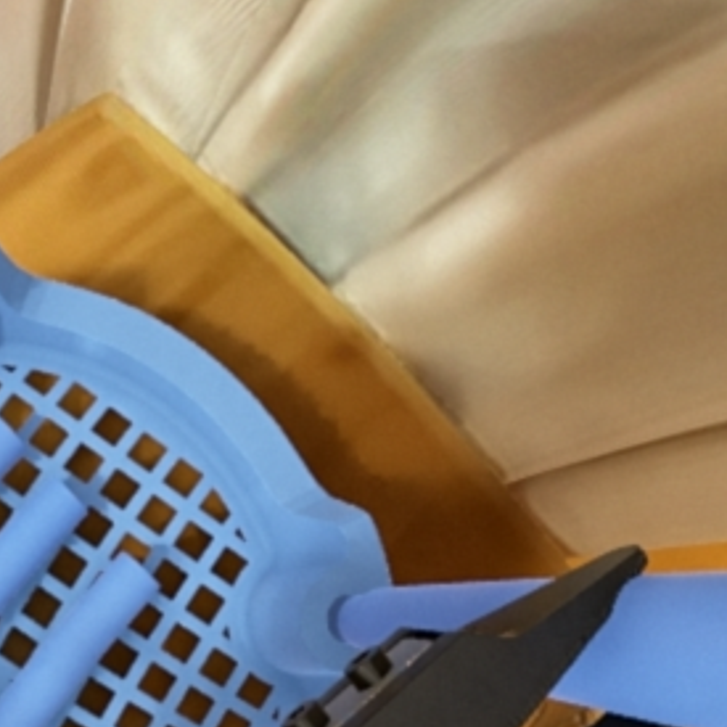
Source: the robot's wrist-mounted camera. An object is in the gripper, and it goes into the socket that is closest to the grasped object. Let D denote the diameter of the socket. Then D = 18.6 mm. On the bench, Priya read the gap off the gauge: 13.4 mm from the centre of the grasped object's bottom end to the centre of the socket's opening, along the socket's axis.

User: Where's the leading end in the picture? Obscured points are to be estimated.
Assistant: (362, 621)
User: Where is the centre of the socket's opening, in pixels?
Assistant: (351, 619)
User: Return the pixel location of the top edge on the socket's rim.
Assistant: (353, 592)
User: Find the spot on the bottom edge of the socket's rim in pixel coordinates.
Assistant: (349, 645)
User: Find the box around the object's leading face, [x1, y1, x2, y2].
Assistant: [336, 594, 387, 647]
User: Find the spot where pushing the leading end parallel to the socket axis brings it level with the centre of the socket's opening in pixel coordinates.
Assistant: (346, 620)
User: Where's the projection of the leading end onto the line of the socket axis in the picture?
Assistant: (367, 620)
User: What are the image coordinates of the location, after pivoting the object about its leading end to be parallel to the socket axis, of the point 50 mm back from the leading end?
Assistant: (439, 626)
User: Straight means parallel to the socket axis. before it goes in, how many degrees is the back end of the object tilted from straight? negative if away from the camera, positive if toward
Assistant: +6°
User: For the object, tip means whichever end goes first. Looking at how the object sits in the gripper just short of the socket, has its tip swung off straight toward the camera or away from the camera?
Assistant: Its tip has swung 6° away from the camera.
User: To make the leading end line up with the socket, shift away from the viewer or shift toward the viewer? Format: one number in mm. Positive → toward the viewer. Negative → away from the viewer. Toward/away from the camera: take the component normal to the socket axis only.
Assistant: -1.7
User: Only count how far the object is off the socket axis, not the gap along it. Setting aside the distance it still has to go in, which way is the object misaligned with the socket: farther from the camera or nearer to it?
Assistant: Nearer
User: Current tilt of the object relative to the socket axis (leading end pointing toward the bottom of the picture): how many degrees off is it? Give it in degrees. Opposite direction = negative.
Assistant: 0
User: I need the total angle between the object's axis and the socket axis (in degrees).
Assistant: 6°
